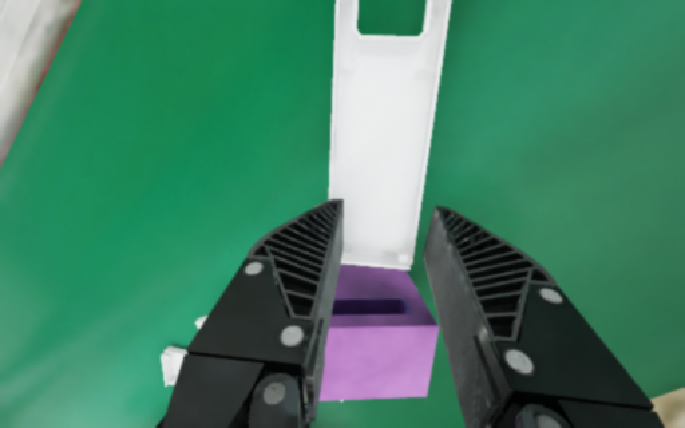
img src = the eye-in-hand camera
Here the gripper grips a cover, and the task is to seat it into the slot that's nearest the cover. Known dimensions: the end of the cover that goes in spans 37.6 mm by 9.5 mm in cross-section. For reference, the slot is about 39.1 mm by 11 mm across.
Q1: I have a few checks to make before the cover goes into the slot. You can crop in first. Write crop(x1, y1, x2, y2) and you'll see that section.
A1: crop(100, 0, 520, 420)
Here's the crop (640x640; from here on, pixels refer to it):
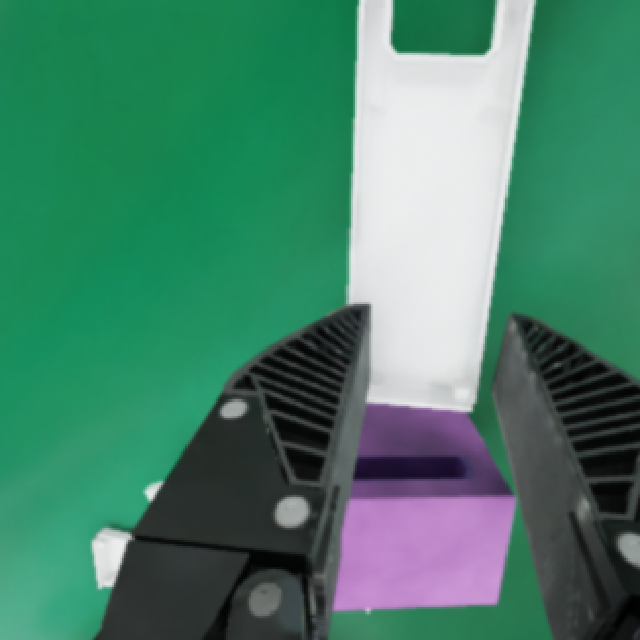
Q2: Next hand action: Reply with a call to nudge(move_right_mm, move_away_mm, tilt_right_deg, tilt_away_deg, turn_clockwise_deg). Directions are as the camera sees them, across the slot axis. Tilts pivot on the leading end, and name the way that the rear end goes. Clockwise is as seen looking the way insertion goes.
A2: nudge(-0.1, 0.0, -1, 0, -10)
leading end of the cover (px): (408, 398)
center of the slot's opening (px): (403, 467)
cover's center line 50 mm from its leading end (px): (425, 220)
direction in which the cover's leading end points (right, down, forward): [-0.05, 0.95, 0.31]
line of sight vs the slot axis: 54°
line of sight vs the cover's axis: 62°
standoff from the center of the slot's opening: 23.7 mm
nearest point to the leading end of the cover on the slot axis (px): (408, 398)
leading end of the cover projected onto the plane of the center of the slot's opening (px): (403, 467)
